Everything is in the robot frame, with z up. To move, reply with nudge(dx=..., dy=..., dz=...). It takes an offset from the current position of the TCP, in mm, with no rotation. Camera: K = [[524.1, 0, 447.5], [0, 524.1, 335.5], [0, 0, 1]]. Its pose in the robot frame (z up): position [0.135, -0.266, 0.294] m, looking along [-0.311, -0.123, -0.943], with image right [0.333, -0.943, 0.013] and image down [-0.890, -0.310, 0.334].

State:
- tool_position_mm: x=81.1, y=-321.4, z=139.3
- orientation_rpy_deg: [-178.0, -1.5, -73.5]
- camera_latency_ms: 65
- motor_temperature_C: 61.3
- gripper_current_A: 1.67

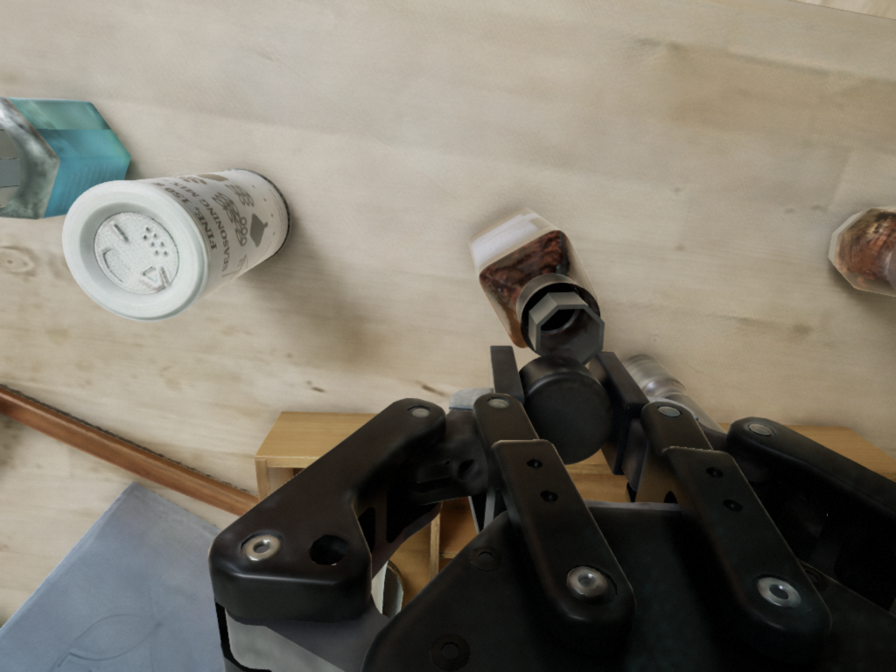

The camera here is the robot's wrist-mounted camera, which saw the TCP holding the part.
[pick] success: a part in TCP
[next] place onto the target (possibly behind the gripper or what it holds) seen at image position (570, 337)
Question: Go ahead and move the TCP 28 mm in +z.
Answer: nudge(dx=0.0, dy=0.0, dz=28.0)

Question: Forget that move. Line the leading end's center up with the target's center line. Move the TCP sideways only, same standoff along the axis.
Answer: nudge(dx=17.8, dy=0.7, dz=0.0)
